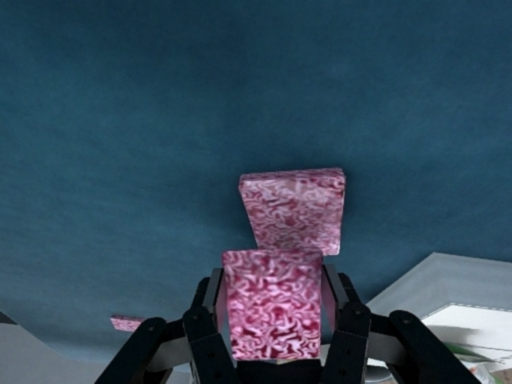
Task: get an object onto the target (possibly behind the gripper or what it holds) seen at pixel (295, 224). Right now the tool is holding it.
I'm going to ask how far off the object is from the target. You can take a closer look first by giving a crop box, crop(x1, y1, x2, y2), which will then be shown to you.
crop(140, 124, 400, 384)
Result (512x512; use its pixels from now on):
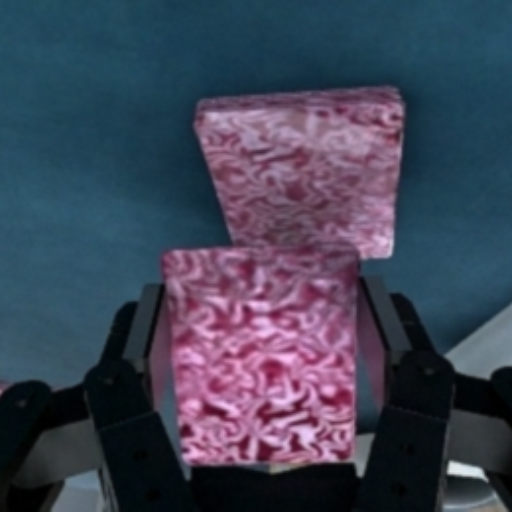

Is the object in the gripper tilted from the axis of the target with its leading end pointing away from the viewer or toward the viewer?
Away

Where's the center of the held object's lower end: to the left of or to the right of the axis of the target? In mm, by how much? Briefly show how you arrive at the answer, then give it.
Leading end at [266, 360], target at [306, 197]
Gap along the axis ≈ 43.2 mm
Pushed straight on, it lands at [268, 240]
Its miss has a component of 37.6 px to the left
Scale that way ≈ 2.9 px/mm
Offset = 37.6 / 2.9 = 13.0 mm
Answer: Left, 13.0 mm

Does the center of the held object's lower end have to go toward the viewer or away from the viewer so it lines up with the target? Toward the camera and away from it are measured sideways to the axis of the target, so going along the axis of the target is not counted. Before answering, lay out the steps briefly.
Leading end at [266, 360], target at [306, 197]
Gap along the axis ≈ 43.2 mm
Pushed straight on, it lands at [268, 240]
Its miss has a component of 43.4 px away from the viewer
Scale that way ≈ 1.51 px/mm
Offset = 43.4 / 1.51 = 28.7 mm
Answer: Toward

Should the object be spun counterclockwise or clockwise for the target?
Counterclockwise

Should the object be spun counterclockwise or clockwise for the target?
Counterclockwise
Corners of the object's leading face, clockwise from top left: [160, 250], [358, 239], [355, 453], [189, 460]
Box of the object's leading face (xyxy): [160, 239, 358, 460]
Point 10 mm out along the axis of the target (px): [307, 224]
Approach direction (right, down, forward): [0.06, -0.77, 0.63]
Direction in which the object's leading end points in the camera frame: [0.01, -0.39, 0.92]
